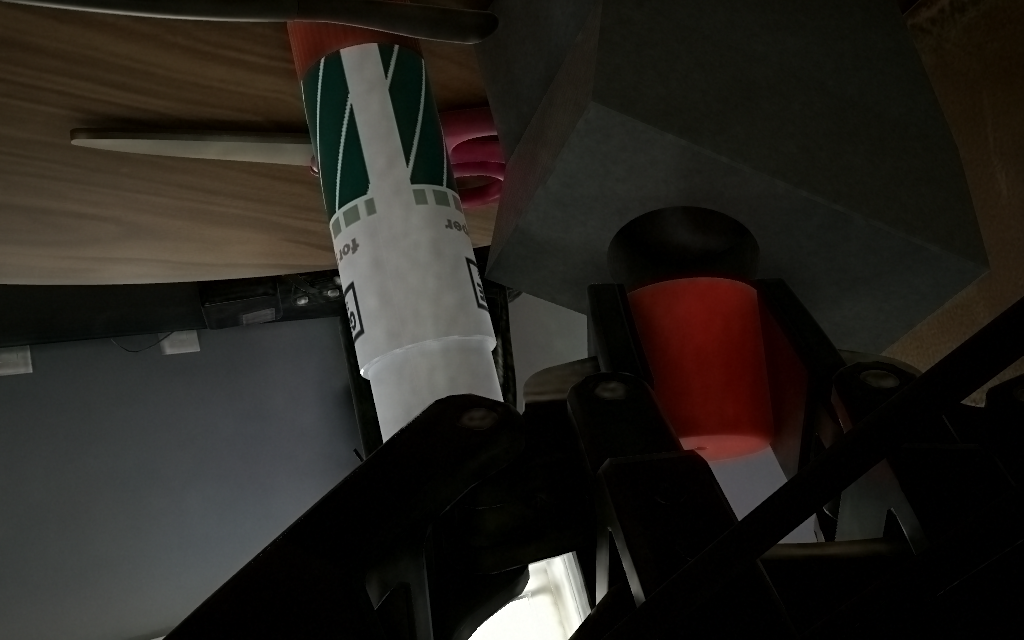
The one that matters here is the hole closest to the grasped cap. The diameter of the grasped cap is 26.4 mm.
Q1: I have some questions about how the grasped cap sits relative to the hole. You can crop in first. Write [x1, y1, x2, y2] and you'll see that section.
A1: [510, 150, 870, 510]
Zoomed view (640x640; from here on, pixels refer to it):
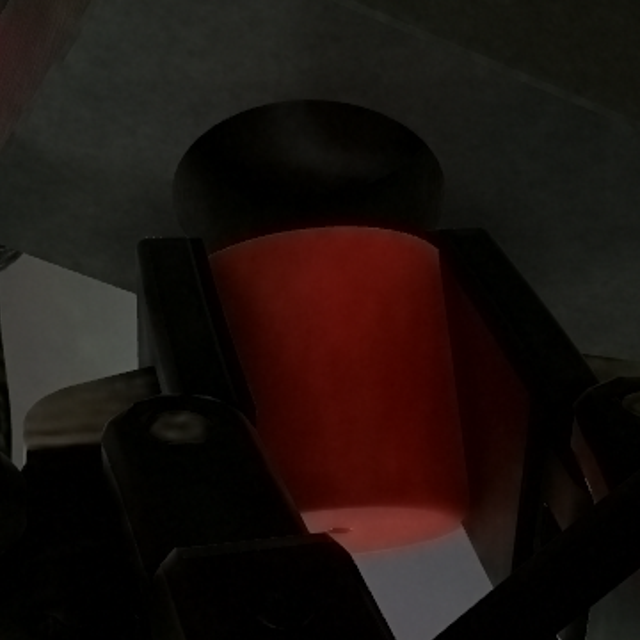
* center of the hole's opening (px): (306, 198)
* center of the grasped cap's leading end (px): (311, 276)
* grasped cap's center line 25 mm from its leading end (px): (337, 517)
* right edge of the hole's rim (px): (445, 198)
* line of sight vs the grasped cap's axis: 70°
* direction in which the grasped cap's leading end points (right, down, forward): [-0.04, -0.94, 0.35]
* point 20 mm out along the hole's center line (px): (304, 346)
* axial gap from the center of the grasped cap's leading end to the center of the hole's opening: 11.0 mm
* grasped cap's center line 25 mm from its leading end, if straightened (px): (308, 481)
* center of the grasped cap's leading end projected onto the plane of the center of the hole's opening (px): (311, 197)
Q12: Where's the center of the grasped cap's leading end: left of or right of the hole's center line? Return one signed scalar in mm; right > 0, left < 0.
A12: +0.5
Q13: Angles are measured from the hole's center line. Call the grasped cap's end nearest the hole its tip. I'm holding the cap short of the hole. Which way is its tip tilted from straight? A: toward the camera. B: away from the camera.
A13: A
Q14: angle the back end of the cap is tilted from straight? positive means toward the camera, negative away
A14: -20°
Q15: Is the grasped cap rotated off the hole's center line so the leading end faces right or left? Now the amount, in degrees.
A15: left, 6°
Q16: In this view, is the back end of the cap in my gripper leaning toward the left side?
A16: No
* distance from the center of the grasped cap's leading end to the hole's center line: 0.5 mm
